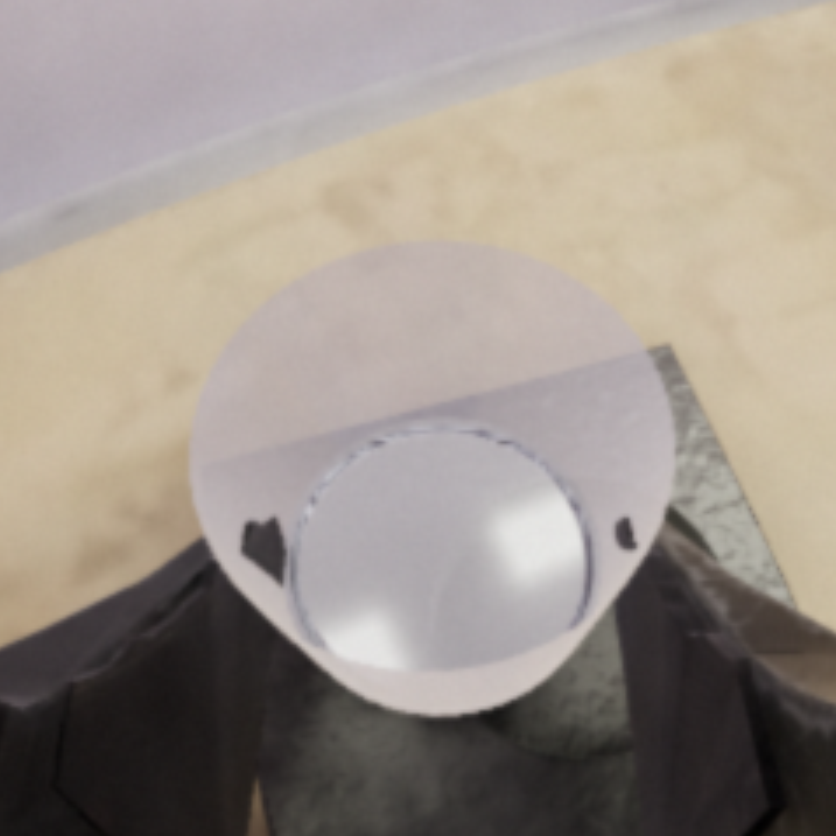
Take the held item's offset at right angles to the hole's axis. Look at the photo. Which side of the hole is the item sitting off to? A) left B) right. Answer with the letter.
A

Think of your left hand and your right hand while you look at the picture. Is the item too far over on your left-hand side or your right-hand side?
It's too far over on the left-hand side.

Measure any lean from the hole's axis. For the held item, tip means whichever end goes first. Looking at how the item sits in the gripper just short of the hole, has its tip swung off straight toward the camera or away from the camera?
Its tip has swung 3° away from the camera.

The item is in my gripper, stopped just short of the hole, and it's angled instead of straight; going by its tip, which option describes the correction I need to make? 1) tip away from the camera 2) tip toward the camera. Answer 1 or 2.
2
